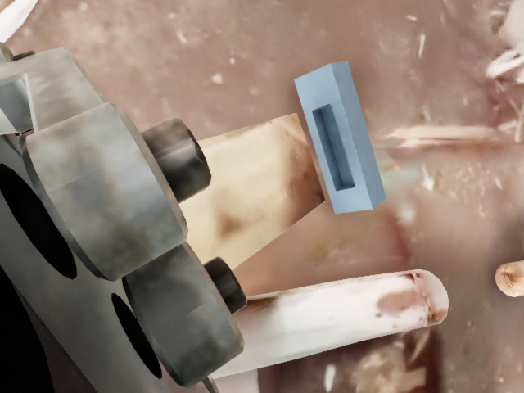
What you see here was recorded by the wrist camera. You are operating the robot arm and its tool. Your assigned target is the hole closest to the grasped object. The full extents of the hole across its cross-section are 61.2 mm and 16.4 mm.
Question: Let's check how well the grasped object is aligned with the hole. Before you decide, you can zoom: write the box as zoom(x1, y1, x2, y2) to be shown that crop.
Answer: zoom(140, 30, 400, 290)
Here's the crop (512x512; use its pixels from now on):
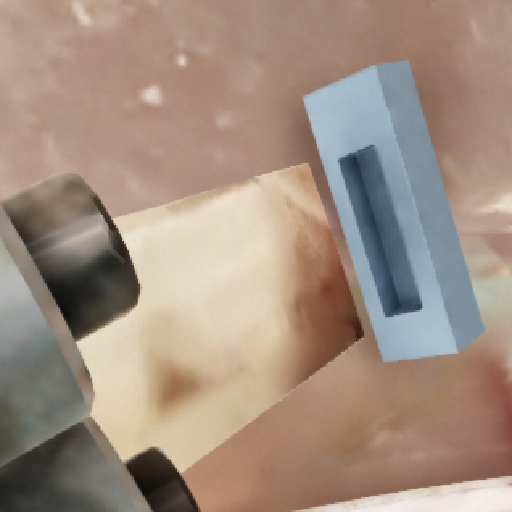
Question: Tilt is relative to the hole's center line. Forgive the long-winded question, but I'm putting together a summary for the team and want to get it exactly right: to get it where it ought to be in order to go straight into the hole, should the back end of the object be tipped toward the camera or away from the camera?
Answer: Away
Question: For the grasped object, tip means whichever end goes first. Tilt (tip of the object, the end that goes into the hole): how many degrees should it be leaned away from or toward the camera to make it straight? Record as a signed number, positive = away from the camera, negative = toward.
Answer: -7°
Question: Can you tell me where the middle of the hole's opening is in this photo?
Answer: (380,233)
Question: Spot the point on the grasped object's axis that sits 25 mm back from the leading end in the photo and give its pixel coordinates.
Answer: (284,272)
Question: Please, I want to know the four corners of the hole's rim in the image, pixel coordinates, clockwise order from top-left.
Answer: (336,157), (375,144), (424,310), (385,317)
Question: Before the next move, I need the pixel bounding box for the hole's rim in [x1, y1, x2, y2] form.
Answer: [336, 144, 424, 317]
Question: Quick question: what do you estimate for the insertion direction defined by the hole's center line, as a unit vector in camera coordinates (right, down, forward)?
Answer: [0.61, -0.31, 0.73]
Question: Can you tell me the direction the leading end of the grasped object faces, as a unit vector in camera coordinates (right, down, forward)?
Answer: [0.53, -0.28, 0.80]
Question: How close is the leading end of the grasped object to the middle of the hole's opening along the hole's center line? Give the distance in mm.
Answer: 36.0 mm
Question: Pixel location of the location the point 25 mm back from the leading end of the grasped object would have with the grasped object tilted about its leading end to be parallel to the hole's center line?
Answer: (276,275)
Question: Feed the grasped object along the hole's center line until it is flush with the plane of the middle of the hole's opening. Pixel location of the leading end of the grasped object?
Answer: (374,231)
